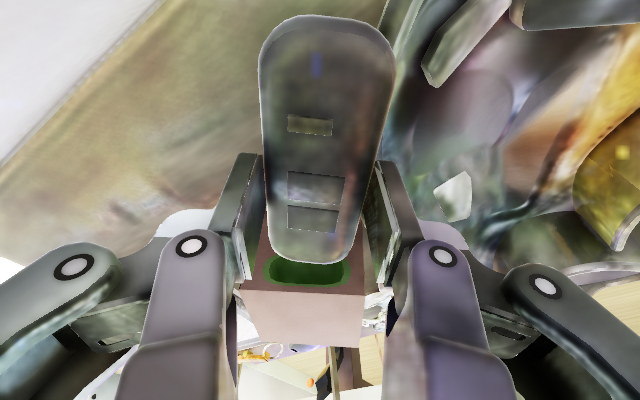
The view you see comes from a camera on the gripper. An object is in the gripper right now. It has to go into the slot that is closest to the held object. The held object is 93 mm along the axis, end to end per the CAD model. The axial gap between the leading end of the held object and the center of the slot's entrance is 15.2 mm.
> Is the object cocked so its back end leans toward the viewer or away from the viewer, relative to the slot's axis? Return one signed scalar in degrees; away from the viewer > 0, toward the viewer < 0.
-2

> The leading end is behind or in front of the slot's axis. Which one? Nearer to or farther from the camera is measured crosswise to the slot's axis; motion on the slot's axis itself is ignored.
in front

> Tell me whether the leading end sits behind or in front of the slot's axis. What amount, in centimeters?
0.26 cm in front

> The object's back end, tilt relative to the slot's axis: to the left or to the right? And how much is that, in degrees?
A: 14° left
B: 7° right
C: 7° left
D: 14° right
B

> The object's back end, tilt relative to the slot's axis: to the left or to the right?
right
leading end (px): (309, 255)
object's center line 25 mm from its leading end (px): (312, 218)
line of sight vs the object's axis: 35°
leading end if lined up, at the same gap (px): (303, 251)
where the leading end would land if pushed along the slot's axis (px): (311, 274)
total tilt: 7°
